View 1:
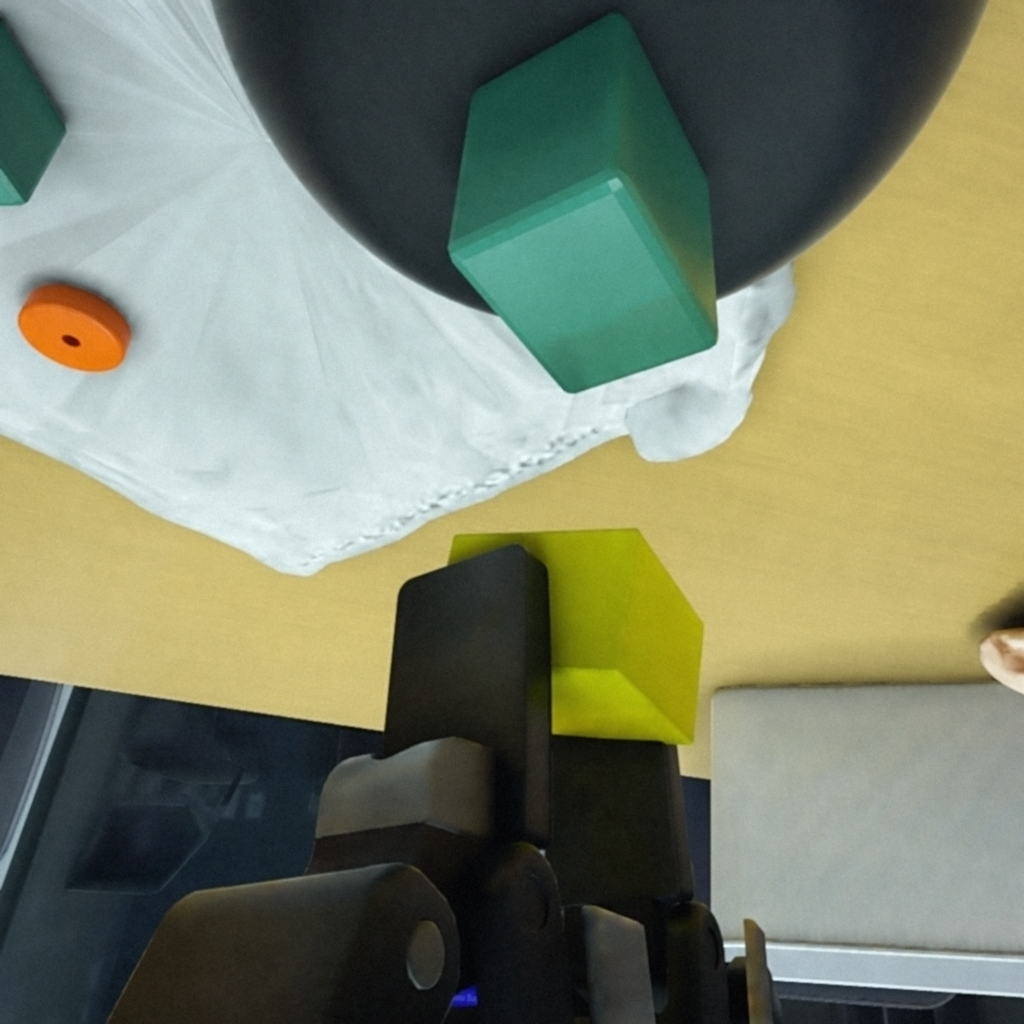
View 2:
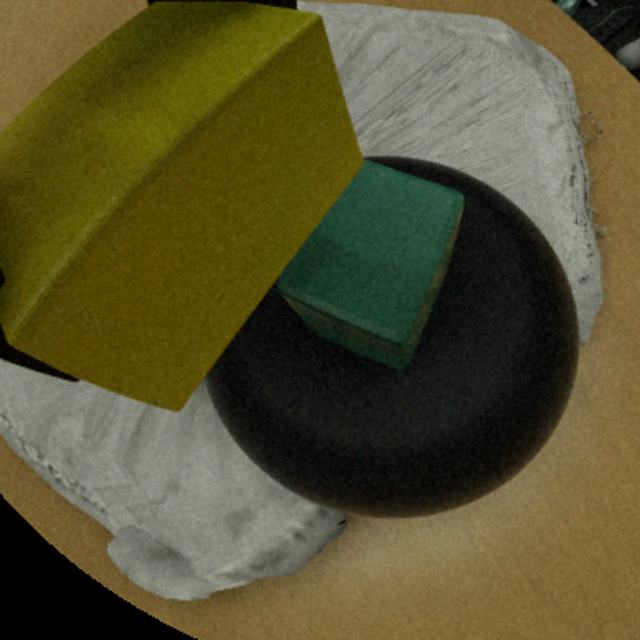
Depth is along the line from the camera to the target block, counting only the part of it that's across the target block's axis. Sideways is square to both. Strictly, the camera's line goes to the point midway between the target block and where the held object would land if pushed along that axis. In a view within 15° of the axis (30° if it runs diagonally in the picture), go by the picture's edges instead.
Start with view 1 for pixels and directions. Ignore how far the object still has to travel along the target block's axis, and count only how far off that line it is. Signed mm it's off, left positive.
-1.0 mm

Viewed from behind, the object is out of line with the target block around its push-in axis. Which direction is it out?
Clockwise

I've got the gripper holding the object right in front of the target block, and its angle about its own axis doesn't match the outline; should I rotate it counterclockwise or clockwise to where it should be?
Rotate it 7° counterclockwise.

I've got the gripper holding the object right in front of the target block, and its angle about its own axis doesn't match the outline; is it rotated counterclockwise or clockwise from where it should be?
It's rotated 7° clockwise from where it should be.

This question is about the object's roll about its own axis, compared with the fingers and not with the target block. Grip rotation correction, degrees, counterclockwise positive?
+8°

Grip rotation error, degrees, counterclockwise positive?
-8°

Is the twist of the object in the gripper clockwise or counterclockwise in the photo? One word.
clockwise

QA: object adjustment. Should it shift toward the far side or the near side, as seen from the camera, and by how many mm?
Near side, 25.5 mm

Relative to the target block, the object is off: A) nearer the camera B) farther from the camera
B

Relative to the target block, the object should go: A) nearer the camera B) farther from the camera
A

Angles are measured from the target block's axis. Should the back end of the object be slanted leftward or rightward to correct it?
It should be slanted rightward.

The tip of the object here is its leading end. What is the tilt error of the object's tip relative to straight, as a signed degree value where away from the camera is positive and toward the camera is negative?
-4°
